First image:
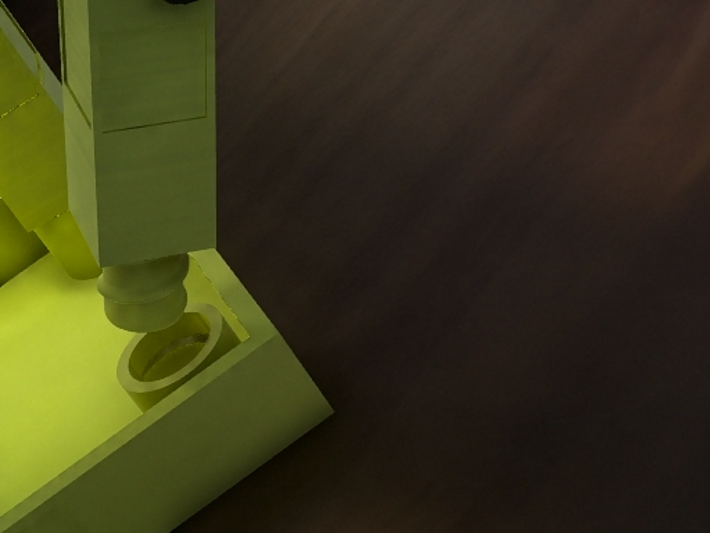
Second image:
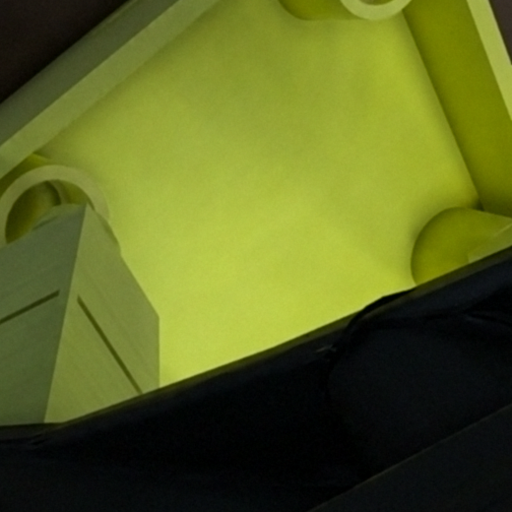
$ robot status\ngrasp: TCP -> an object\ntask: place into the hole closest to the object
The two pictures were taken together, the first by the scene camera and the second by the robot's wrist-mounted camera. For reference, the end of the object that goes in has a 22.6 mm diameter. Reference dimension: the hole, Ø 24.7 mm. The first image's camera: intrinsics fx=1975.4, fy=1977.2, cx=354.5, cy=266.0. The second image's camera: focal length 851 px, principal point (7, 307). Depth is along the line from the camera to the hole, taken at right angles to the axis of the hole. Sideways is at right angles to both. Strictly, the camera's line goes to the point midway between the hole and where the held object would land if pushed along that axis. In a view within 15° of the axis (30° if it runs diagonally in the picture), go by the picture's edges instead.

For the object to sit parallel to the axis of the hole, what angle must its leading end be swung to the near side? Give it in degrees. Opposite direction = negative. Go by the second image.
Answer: +19

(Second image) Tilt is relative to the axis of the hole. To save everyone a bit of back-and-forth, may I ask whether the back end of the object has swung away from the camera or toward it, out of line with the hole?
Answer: Toward
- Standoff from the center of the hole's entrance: 13 mm
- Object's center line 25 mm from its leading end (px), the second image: (61, 290)
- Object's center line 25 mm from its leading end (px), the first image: (142, 228)
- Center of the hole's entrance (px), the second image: (51, 228)
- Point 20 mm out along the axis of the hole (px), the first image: (129, 293)
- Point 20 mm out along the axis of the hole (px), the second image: (84, 246)
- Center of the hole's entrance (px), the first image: (169, 346)
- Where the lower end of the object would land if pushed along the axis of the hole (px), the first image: (169, 344)
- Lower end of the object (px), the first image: (144, 311)

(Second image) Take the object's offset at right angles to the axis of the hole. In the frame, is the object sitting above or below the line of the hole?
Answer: Below

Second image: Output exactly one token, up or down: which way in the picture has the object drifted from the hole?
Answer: down
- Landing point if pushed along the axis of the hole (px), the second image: (52, 231)
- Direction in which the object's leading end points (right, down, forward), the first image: [-0.03, 0.84, 0.54]
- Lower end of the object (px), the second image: (71, 242)

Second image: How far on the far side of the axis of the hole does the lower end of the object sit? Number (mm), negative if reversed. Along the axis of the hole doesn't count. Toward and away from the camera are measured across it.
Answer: 0

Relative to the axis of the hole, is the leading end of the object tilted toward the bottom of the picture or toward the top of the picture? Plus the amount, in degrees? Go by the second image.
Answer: 23° up

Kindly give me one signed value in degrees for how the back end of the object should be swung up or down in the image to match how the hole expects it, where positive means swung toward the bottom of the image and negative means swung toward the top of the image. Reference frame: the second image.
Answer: -23°
